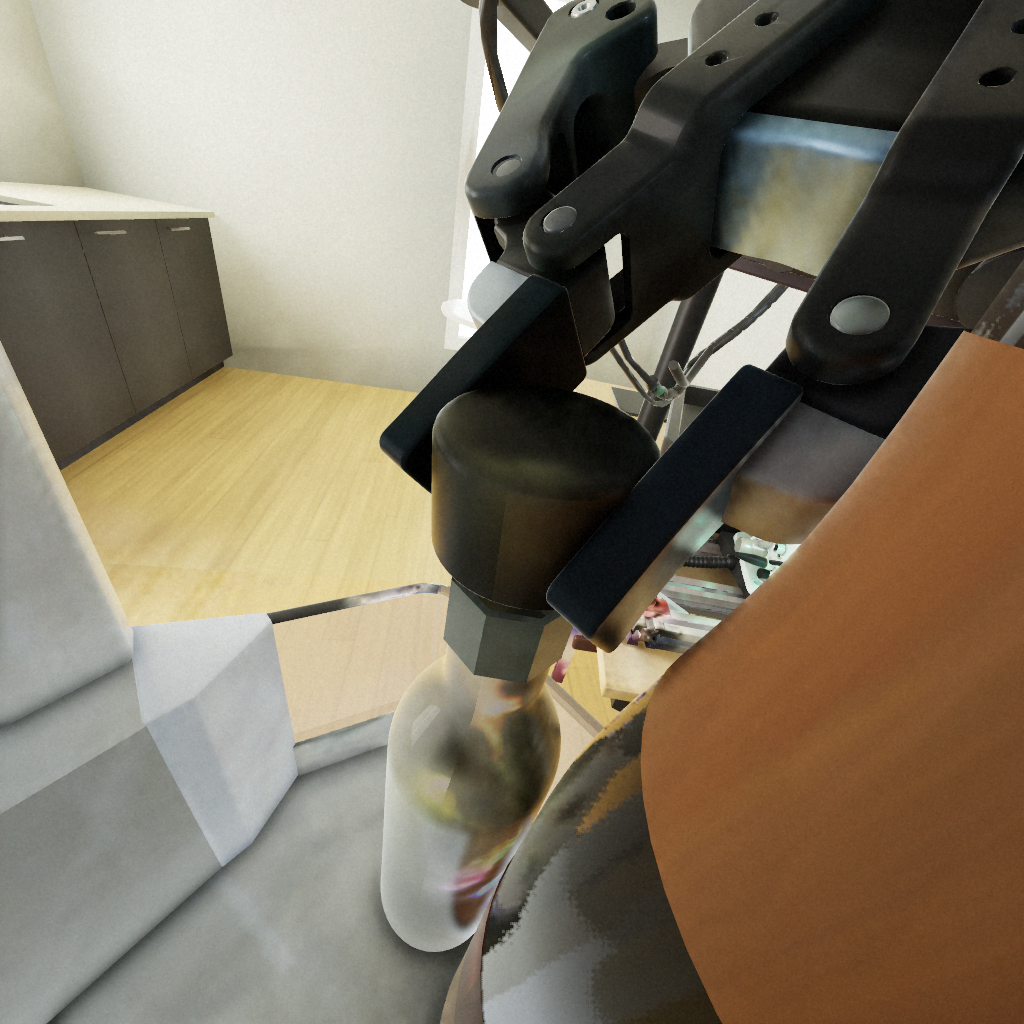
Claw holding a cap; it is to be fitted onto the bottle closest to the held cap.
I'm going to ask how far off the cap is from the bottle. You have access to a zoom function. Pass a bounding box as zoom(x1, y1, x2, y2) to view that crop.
zoom(350, 380, 720, 750)
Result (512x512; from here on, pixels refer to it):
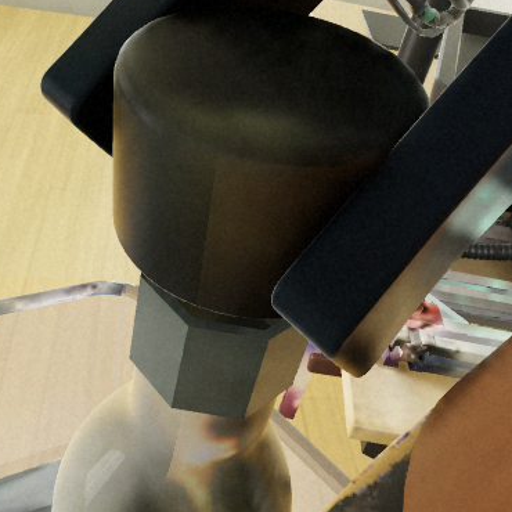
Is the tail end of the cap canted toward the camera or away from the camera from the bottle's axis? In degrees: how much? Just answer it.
Toward, 5°
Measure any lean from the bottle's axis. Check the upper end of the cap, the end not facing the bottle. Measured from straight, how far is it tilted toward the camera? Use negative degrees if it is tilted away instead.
5°
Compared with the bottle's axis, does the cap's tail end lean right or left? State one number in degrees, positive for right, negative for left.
-2
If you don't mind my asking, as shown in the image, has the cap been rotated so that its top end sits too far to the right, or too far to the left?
Its top end sits 2° too far to the left.
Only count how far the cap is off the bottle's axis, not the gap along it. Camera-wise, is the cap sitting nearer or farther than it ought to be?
nearer
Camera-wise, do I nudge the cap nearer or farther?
farther
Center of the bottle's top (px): (232,265)
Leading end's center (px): (246,217)
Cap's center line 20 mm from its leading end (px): (278,65)
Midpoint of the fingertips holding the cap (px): (189,229)
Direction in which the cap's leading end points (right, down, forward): [-0.13, 0.77, 0.63]
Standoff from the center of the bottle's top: 12.3 mm
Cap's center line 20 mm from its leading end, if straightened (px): (287,59)
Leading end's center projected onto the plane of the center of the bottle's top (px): (227,291)
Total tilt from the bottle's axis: 6°
